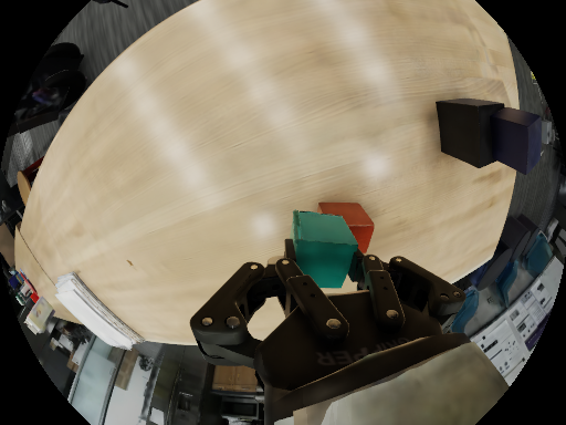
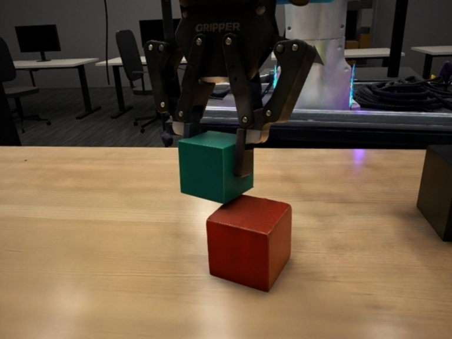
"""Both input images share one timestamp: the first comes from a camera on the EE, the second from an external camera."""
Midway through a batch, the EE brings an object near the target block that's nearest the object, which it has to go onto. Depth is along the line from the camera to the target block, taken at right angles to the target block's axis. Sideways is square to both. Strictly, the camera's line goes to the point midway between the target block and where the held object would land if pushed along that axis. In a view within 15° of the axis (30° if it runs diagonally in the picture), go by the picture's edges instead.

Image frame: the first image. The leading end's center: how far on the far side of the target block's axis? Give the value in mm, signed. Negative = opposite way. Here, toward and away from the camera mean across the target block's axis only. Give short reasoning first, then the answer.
The first image: leading end at (313, 234), target block at (347, 246)
The second image: leading end at (217, 190), target block at (250, 210)
Let g be the gap along the axis, d the offset away from the first image's camera, and s the offset to the right in the first image
s ≈ -26.9 mm
In the first image it looks -22.5 mm out along the axis: 0.68 g + 0.73 d + 0.07 s = -22.5
In the second image it looks 17.5 mm out along the axis: 0.88 g - 0.47 d = 17.5
Solving: g = 3.2 mm, d = -31.2 mm
=> -31.2
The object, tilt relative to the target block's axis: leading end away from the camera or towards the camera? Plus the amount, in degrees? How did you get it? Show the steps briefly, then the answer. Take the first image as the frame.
If it were straight, the object would be seen about 37° from end-on
It's seen about 33° from end-on
Its tail end leans 37 - 33 = 4° towards the camera, so its leading end points away from the camera
=> 4° away
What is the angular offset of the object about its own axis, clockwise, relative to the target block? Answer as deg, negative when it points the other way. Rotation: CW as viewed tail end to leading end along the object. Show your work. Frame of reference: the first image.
Across its leading end, its midline runs from (289, 232) to (336, 236)
Matched to the target block, that would run from (289, 234) to (337, 234)
So it's rolled about 6° clockwise
=> 6
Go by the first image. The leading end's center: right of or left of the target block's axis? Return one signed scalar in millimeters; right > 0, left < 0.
-26.9
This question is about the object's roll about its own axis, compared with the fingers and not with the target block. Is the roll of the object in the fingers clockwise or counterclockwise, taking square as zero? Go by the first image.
clockwise
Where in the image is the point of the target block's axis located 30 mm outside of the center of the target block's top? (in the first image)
(356, 266)
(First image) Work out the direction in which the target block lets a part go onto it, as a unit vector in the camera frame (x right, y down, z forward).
[-0.02, -0.48, 0.88]
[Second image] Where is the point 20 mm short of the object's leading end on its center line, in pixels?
(217, 167)
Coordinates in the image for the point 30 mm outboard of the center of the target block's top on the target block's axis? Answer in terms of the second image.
(249, 174)
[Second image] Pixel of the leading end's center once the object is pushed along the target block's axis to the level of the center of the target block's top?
(218, 193)
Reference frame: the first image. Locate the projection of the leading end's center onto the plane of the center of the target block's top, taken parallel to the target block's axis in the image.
(313, 232)
